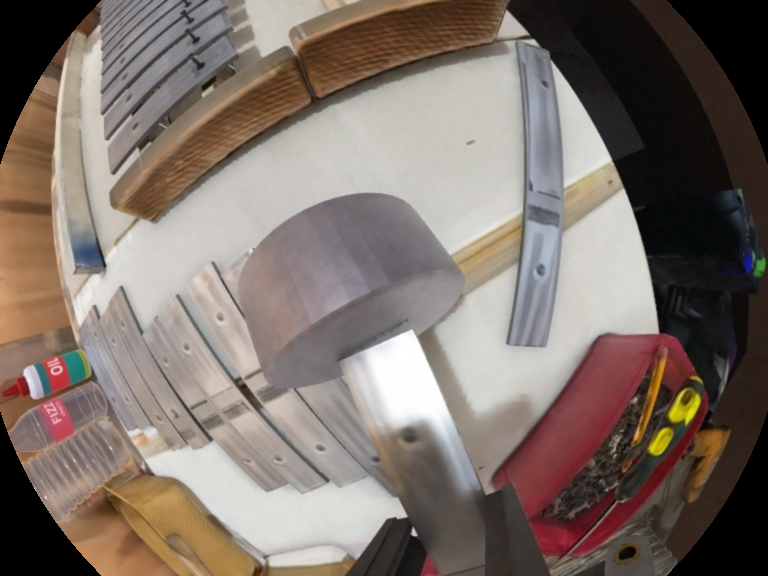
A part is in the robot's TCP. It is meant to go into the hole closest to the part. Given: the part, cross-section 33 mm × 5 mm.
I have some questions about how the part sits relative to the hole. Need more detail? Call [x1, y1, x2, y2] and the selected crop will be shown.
[240, 196, 620, 576]
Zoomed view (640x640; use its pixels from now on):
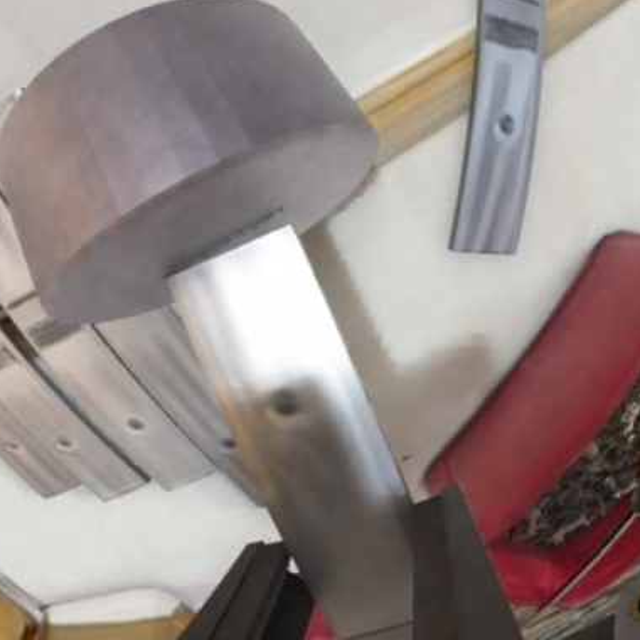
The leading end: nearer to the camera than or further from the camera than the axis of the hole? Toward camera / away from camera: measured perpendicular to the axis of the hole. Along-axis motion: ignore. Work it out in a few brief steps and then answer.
Leading end at (229, 252), hole at (222, 244)
Gap along the axis ≈ 3.1 mm
Pushed straight in, it lands at (223, 241)
Its miss has a component of 2.8 px nearer to the camera
Scale that way ≈ 1.02 px/mm
Offset = 2.8 / 1.02 = 2.7 mm
So: nearer
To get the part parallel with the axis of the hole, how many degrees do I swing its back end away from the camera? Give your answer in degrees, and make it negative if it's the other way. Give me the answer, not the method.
-6
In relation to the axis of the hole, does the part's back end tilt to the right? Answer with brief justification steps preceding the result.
Leading end at (229, 252)
50 mm back along its center line: (310, 442)
If it were straight, that would be at (334, 438)
The difference has a component of 23.1 px to the left
At about 4.38 px/mm, that's 23.1 / 4.38 = 5.3 mm
Its back end leans asin(5.3 / 50) = 6° that way, so its leading end points to the right
So: no
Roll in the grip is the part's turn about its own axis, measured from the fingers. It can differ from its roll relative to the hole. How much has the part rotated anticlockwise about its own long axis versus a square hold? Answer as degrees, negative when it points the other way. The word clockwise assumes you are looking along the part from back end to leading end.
-5
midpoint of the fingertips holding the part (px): (362, 553)
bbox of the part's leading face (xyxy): [165, 223, 294, 278]
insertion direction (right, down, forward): [-0.47, -0.80, 0.38]
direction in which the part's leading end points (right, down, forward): [-0.38, -0.88, 0.29]
